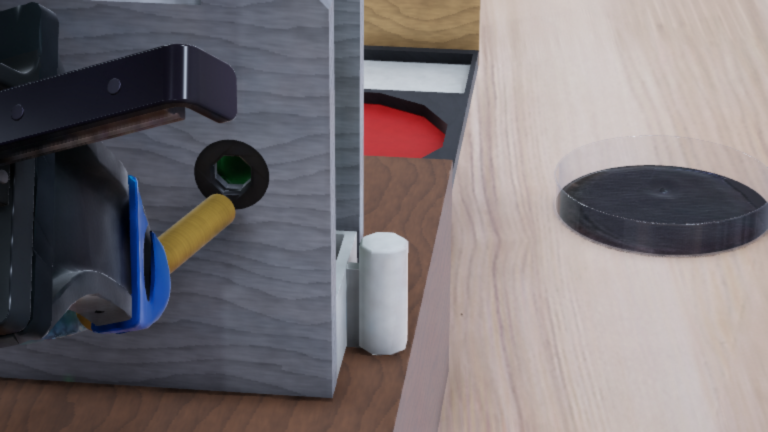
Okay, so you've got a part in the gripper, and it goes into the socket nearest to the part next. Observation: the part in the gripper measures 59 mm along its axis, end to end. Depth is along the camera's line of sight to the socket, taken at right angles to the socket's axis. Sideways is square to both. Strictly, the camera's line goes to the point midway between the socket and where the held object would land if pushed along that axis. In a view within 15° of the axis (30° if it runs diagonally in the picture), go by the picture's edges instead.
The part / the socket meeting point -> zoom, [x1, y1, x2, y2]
[110, 110, 290, 290]
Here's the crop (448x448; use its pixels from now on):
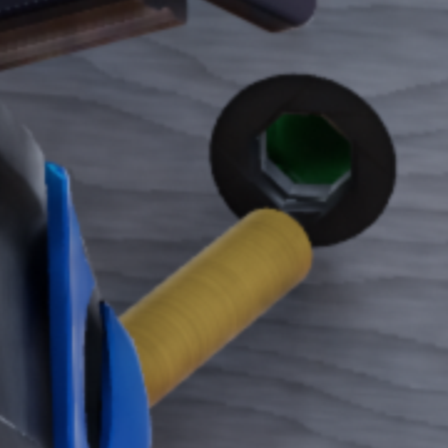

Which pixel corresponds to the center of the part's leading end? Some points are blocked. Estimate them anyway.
(276, 246)

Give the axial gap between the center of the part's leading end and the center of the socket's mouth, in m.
0.0093

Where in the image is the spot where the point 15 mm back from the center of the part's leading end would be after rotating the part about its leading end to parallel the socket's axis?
(241, 315)

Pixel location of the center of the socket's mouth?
(303, 160)

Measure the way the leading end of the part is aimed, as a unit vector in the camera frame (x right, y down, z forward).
[0.38, -0.37, 0.84]

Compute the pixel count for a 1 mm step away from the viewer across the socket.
9.4

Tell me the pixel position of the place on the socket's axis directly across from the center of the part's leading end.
(283, 201)

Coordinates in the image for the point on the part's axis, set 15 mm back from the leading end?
(201, 307)

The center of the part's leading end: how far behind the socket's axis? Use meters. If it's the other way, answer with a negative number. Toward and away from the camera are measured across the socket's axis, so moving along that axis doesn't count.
+0.0045

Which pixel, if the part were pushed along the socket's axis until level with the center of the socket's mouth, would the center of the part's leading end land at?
(297, 204)

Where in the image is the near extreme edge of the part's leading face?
(292, 213)

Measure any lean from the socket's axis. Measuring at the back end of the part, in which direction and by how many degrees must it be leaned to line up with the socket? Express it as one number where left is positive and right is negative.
-13.7°

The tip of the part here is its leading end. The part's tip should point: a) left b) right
a
